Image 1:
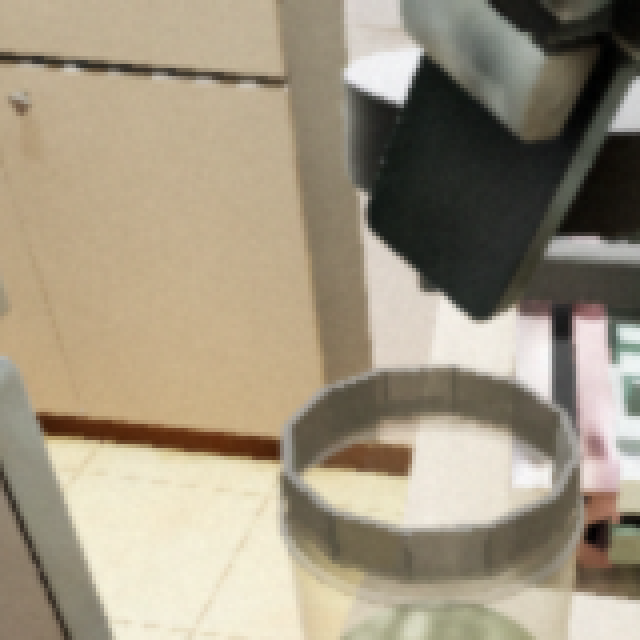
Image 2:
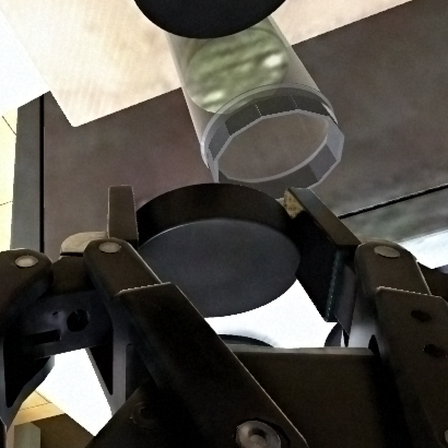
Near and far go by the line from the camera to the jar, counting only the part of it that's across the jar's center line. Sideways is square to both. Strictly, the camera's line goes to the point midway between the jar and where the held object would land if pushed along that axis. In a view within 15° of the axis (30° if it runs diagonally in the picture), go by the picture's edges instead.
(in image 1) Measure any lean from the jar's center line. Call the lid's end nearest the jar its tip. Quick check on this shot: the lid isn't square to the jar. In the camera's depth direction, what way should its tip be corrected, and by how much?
Away from the camera, 5°
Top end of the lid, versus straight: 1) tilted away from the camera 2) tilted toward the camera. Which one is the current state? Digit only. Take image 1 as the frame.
1
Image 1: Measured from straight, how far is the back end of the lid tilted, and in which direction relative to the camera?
5°, away from the camera
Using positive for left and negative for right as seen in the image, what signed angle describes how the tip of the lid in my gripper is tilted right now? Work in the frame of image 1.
2°
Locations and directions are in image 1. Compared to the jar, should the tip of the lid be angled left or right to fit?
Right.
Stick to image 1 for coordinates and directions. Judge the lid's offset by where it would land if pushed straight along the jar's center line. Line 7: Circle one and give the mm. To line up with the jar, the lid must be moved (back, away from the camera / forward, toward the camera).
Forward, toward the camera, 28 mm
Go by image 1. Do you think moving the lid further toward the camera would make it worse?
No
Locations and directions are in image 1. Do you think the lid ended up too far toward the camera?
No
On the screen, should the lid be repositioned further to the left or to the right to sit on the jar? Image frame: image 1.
It should be repositioned further to the left.
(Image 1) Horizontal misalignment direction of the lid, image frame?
right
